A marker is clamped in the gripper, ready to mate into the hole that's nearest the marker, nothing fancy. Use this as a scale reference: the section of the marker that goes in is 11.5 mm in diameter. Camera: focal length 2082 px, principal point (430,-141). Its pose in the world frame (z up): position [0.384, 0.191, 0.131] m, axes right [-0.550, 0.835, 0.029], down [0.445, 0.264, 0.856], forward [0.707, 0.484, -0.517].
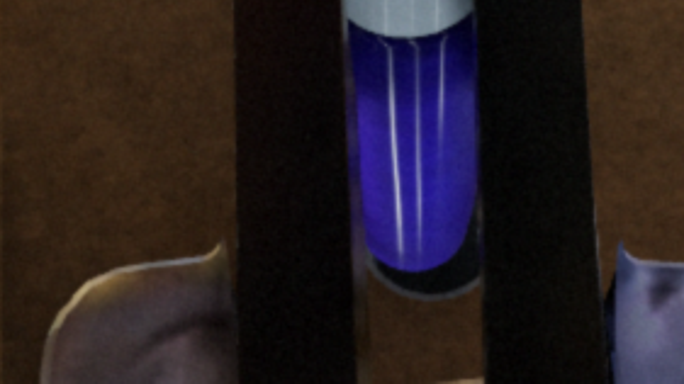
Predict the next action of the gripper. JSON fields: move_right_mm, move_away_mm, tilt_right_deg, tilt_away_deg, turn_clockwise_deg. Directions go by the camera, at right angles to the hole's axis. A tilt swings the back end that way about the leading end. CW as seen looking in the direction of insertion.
{"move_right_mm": 1.6, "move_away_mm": 5.9, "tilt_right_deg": -1, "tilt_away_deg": -3, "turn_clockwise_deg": 0}

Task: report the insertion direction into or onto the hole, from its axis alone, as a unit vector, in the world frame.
[0.83, 0.56, 0.00]

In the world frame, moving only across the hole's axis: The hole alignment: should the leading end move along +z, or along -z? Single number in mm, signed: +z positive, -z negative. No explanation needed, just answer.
-5.9

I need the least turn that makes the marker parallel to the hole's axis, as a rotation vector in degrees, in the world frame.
[-2, 2, 1]
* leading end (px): (414,220)
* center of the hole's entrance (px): (431,228)
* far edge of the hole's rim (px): (428,166)
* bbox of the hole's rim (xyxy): [364, 166, 499, 293]
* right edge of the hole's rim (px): (499,225)
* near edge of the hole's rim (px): (435,294)
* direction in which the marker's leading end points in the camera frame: [0.01, 0.56, 0.83]
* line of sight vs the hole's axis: 21.0 degrees

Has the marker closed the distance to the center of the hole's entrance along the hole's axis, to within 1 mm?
no
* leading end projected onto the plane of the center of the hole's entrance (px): (418,288)
